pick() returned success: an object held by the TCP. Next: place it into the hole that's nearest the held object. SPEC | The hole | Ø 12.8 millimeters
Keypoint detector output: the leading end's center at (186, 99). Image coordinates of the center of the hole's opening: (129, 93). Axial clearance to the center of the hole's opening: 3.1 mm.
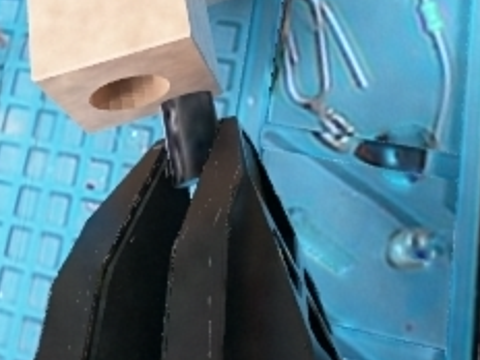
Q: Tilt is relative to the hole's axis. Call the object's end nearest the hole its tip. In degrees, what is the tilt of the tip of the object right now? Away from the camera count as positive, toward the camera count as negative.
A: -11°

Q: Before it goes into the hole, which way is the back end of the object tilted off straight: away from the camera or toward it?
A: The back end is tilted 11° away from the camera.
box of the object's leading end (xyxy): [159, 90, 212, 107]
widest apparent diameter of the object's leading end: 54 px
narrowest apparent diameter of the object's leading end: 10 px
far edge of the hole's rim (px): (133, 108)
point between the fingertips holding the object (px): (202, 135)
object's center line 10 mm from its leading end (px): (198, 163)
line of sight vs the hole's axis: 68°
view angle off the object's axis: 80°
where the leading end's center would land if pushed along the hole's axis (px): (183, 81)
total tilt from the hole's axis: 11°
